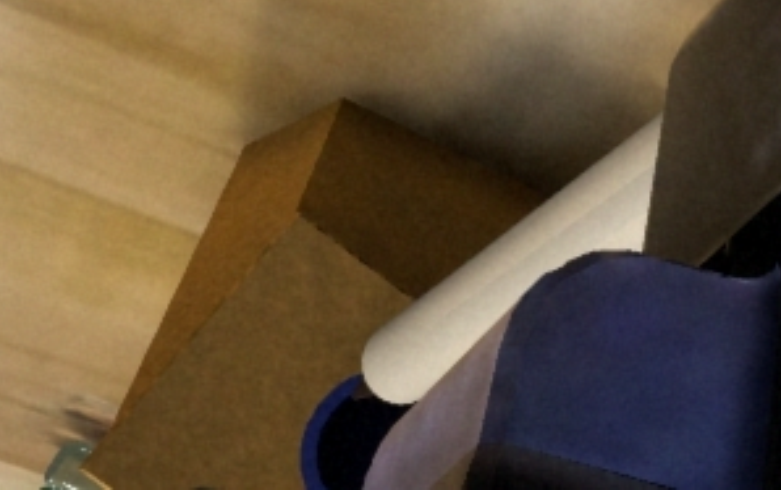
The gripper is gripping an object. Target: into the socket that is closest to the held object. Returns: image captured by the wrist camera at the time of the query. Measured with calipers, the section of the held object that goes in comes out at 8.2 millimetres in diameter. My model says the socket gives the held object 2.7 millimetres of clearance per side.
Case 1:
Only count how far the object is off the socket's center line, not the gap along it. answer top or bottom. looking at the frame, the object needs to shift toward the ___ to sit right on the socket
bottom

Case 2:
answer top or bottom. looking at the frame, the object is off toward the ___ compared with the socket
top

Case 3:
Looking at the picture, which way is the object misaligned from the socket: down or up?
Up

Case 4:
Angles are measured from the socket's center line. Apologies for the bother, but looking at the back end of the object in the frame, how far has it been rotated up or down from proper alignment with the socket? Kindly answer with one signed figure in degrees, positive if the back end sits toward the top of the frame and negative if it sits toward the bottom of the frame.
+12.8°

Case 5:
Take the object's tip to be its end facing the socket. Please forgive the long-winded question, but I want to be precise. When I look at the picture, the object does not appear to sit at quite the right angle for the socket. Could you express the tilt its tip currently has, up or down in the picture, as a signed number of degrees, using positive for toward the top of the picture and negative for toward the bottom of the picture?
-12.8°

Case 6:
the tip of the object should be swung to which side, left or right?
right

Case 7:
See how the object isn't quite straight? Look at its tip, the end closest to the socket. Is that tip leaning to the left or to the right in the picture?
Left

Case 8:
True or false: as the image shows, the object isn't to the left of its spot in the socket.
False

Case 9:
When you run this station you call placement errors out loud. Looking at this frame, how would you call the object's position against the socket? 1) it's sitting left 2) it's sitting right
1
